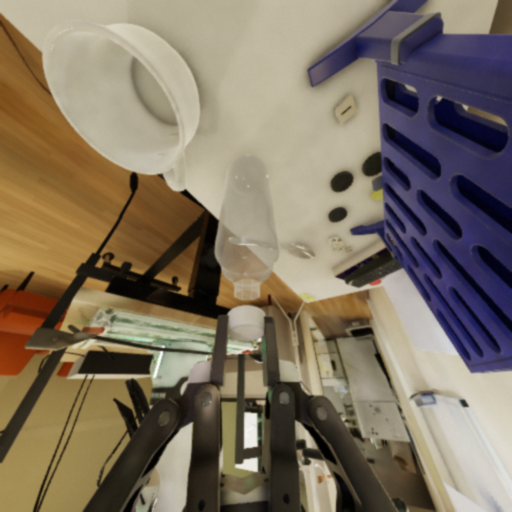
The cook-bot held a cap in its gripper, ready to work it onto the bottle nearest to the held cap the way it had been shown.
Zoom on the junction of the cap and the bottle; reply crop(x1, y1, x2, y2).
crop(190, 260, 290, 360)
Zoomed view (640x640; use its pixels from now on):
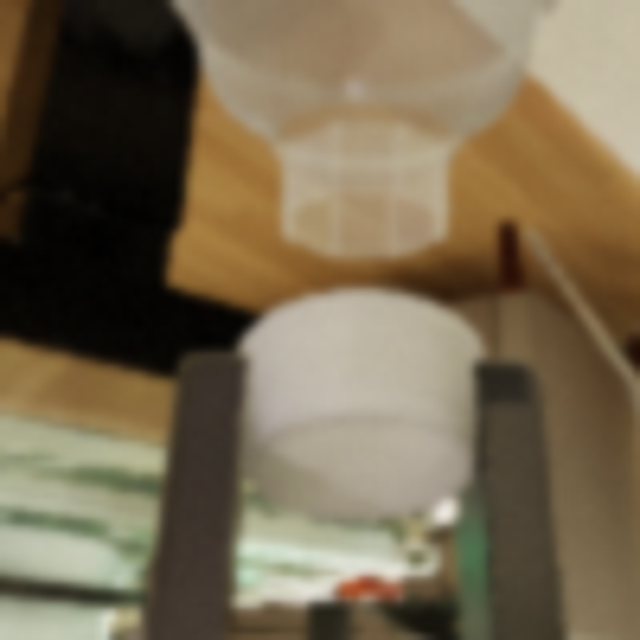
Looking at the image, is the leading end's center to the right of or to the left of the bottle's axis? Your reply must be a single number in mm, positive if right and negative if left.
-0.1
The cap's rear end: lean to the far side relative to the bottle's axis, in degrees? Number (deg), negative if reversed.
-13
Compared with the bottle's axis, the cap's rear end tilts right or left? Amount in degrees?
0°
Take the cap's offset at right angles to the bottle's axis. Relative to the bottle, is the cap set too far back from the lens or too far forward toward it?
Too far forward toward the lens, 4.4 mm.
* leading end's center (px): (361, 359)
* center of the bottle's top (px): (364, 225)
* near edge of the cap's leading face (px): (362, 289)
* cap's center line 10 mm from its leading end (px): (360, 443)
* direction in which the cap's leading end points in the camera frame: [-0.03, -0.64, 0.76]
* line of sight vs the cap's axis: 60°
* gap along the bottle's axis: 18.6 mm
